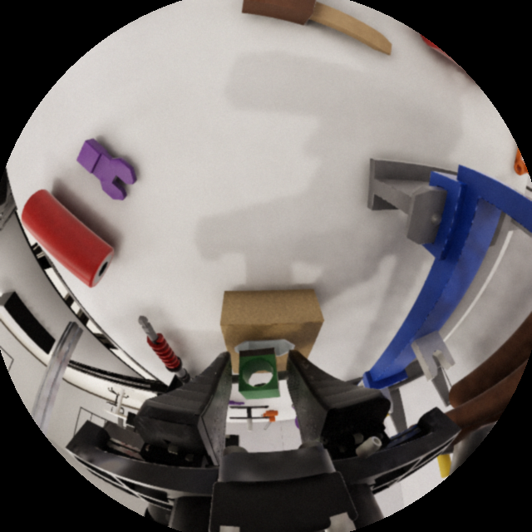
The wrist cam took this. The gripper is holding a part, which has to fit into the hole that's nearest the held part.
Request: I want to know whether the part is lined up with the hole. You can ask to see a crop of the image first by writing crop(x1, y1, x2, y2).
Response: crop(200, 300, 330, 430)
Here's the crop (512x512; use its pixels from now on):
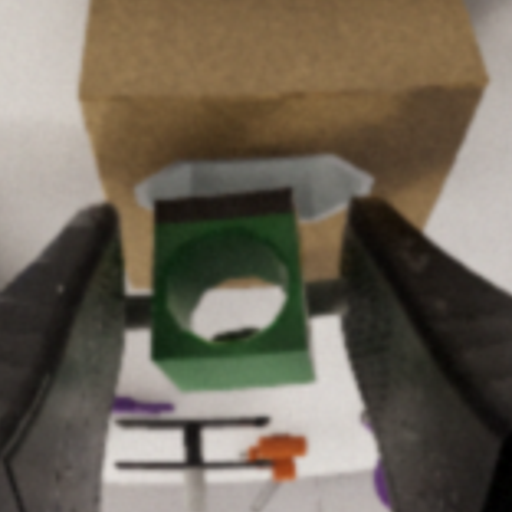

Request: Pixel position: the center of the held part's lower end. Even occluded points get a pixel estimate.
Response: (232, 220)

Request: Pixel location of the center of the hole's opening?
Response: (254, 193)

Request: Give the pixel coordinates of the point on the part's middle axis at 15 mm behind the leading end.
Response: (235, 301)

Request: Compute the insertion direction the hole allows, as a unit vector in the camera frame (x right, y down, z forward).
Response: [-0.06, -0.60, 0.80]

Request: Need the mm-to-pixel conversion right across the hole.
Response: 5.8

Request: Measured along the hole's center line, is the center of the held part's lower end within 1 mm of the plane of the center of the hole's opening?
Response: no

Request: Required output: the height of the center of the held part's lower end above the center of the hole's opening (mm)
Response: 6

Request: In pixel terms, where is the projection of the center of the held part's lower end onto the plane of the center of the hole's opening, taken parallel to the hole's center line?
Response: (230, 188)

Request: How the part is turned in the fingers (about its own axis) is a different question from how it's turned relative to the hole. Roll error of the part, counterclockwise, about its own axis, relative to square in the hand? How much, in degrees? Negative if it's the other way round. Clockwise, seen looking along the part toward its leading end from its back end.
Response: 9

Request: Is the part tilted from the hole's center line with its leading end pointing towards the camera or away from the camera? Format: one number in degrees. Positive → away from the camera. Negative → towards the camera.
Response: 1

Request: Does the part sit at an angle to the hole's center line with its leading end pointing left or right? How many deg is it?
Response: 0°

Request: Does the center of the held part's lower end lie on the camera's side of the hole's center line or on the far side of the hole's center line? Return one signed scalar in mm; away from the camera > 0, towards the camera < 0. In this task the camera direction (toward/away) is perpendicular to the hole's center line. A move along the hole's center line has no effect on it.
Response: -2

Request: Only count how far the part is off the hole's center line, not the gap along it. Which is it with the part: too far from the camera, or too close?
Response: Too close to the camera, 2 mm.

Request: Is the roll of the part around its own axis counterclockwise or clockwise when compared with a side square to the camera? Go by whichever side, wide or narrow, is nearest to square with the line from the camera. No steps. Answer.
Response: counterclockwise

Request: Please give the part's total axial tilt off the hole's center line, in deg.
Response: 1
